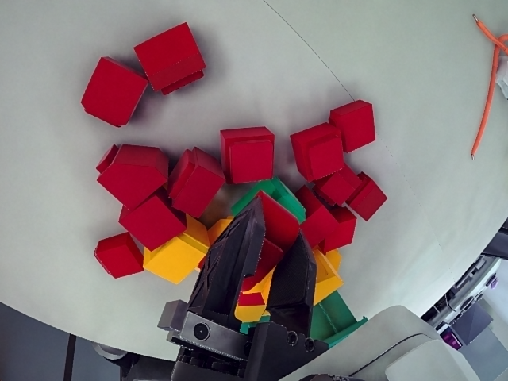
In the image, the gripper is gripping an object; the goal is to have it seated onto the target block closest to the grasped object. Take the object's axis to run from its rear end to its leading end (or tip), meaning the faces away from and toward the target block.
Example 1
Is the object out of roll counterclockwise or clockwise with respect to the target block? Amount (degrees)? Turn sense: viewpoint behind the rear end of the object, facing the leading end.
5.9° counterclockwise

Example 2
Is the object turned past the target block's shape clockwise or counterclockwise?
counterclockwise

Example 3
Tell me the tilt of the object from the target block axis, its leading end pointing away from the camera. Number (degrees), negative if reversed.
12.6

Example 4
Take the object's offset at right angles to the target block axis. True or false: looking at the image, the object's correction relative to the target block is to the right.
True

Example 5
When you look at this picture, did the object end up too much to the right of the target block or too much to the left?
left

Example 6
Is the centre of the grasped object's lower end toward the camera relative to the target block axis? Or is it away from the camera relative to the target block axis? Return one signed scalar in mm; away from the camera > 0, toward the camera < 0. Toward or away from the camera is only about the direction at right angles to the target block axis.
-9

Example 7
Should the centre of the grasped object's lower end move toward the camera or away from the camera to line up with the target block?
Away
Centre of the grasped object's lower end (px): [246, 240]
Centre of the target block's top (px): [274, 225]
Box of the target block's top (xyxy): [239, 194, 306, 251]
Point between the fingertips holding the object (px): [279, 213]
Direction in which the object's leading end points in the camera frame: [-0.22, -0.31, 0.93]
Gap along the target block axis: 11 mm
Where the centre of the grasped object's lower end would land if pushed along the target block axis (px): [242, 230]
